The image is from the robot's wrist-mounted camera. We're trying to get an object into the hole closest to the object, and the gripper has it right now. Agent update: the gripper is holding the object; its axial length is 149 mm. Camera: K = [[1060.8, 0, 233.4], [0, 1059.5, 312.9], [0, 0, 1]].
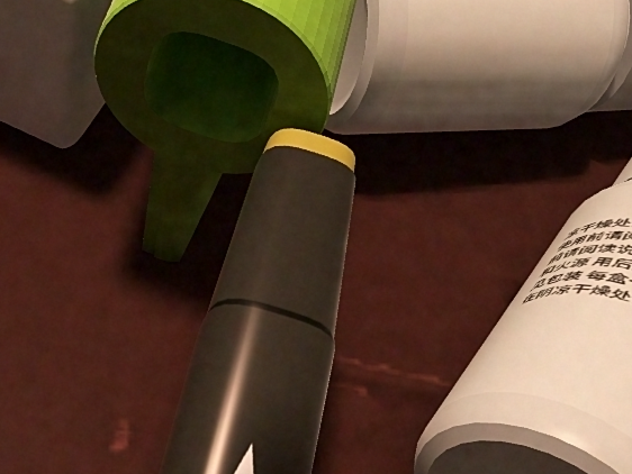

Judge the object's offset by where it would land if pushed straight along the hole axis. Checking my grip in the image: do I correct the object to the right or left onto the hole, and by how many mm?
Left, 13.7 mm
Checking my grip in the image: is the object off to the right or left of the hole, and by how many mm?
Right, 13.7 mm
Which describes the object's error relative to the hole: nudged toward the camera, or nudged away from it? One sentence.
It's nudged away from the camera.
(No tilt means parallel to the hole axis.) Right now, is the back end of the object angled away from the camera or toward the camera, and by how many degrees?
Away from the camera, 6 degrees
